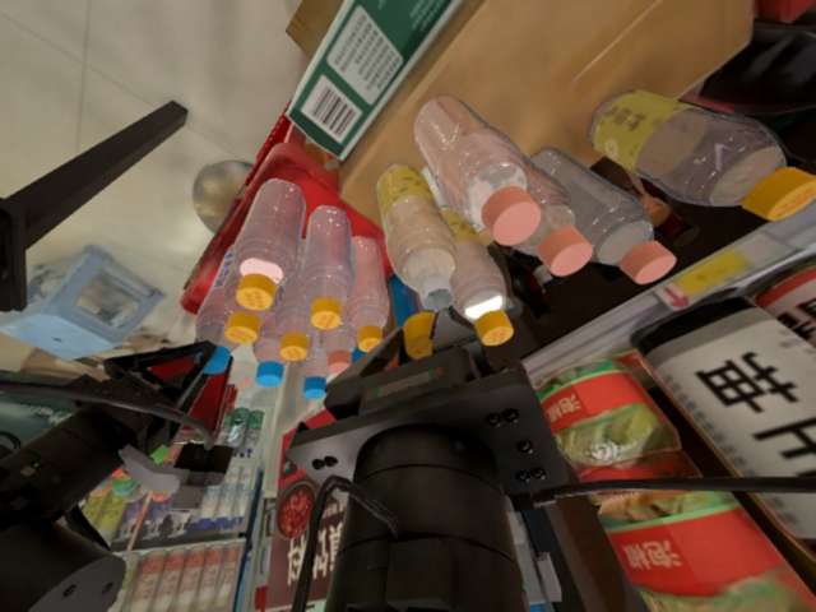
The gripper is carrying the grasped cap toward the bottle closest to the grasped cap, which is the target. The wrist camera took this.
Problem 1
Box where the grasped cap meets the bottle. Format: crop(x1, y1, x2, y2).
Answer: crop(360, 240, 490, 370)
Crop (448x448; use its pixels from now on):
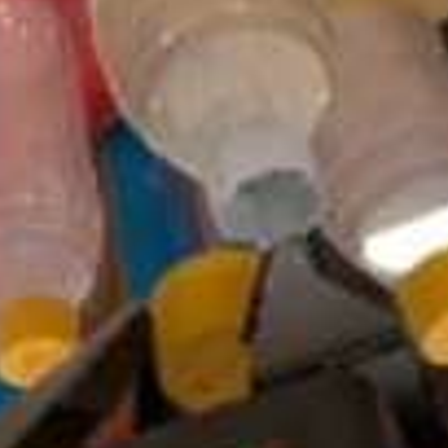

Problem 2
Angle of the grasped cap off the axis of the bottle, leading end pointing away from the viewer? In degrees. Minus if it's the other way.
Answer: +4

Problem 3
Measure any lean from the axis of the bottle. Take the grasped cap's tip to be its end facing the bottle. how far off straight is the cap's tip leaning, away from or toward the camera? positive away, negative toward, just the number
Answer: +4°

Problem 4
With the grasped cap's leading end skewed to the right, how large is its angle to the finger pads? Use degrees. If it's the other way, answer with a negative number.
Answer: 0

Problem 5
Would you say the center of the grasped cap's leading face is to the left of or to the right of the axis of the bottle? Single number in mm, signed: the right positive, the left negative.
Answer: -14.4

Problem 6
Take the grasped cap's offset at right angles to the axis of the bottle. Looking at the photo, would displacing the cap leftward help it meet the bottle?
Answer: No
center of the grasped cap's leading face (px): (226, 301)
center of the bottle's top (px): (270, 209)
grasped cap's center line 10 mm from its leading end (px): (231, 339)
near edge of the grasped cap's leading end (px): (210, 251)
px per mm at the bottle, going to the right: 4.6
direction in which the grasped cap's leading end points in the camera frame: [-0.06, -0.70, 0.71]
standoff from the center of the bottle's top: 20.0 mm
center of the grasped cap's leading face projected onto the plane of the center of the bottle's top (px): (207, 231)
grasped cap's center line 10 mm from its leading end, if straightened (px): (236, 340)
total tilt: 6°
